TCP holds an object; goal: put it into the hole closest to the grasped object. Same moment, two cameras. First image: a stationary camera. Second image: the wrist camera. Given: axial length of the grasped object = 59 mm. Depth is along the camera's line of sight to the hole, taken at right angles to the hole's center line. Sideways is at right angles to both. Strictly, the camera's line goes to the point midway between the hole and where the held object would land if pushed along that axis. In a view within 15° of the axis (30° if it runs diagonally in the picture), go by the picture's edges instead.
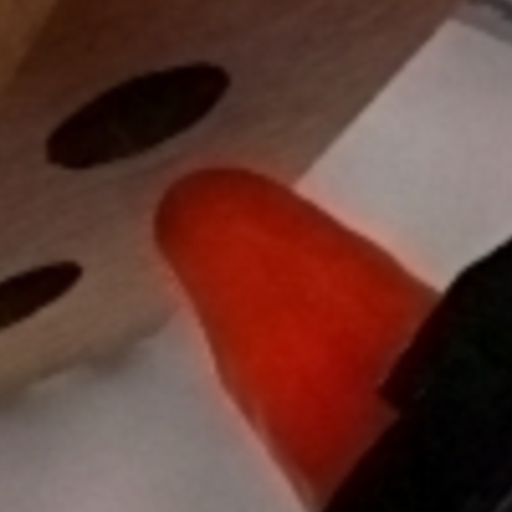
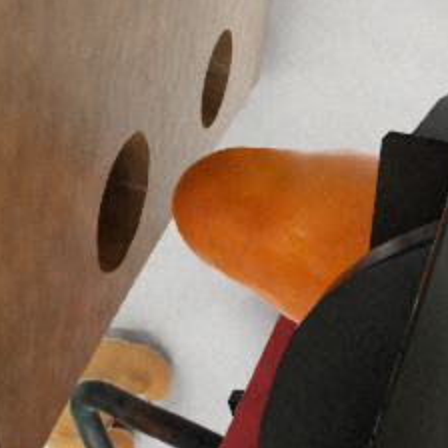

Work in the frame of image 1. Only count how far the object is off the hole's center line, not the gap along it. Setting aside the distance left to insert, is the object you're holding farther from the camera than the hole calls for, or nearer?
Farther

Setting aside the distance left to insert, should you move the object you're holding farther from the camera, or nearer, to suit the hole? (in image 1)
Nearer

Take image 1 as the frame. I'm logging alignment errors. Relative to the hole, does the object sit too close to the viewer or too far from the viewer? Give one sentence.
It sits too far from the viewer.

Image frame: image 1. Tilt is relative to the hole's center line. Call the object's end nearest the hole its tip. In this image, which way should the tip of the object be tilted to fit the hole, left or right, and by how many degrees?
Right, 7 degrees

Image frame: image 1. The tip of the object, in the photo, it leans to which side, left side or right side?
left

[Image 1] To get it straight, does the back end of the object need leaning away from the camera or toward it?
Away from the camera

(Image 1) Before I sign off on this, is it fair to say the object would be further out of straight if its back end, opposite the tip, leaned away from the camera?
No
